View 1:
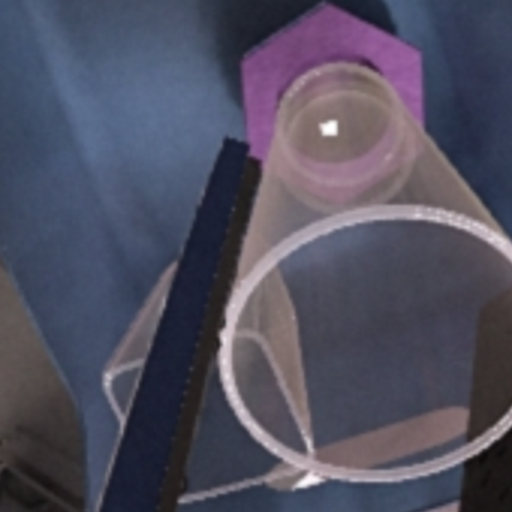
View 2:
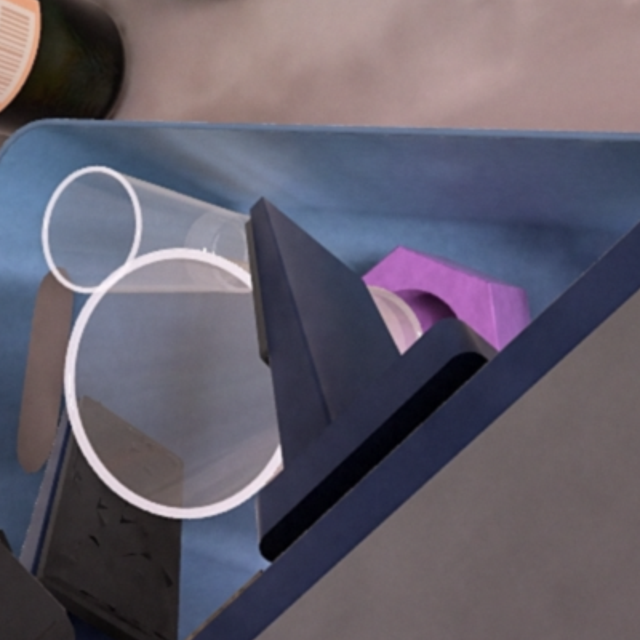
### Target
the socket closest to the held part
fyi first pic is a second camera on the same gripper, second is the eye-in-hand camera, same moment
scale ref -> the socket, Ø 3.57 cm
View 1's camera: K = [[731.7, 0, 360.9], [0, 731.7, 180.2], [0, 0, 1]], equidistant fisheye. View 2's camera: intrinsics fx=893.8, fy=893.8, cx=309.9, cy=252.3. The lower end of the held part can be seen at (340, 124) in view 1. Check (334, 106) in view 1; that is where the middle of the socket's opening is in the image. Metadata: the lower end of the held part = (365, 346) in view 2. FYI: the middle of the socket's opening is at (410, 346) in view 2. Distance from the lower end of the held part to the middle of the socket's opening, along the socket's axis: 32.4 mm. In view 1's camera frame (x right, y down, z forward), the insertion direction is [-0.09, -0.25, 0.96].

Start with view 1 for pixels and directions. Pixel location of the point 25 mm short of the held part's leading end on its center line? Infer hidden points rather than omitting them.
(347, 157)

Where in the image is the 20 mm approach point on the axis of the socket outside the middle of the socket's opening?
(337, 117)

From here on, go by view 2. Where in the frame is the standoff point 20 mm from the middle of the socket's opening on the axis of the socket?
(384, 346)

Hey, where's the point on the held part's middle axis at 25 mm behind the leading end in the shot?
(335, 352)

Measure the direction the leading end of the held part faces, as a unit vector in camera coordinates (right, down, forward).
[0.37, 0.04, 0.93]

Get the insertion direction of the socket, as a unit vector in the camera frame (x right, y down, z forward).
[0.47, 0.09, 0.88]

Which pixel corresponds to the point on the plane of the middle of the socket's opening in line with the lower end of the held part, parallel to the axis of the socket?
(409, 346)

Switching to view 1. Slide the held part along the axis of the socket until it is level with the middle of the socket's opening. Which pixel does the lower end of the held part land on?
(334, 106)

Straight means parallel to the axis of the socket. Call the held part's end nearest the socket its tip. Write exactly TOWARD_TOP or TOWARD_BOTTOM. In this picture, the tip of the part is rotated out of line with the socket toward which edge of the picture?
TOWARD_TOP

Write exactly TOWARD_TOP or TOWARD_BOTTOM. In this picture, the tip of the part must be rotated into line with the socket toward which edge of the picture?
TOWARD_BOTTOM

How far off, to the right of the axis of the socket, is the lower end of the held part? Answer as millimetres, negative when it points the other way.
0.0

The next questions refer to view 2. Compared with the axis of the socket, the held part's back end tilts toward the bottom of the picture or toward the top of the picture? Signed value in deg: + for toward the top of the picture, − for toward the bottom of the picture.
-3

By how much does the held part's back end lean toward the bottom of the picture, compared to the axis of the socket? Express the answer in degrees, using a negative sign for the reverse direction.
3

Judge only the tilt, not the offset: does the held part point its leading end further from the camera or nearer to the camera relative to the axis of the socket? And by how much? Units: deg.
Further, 7°
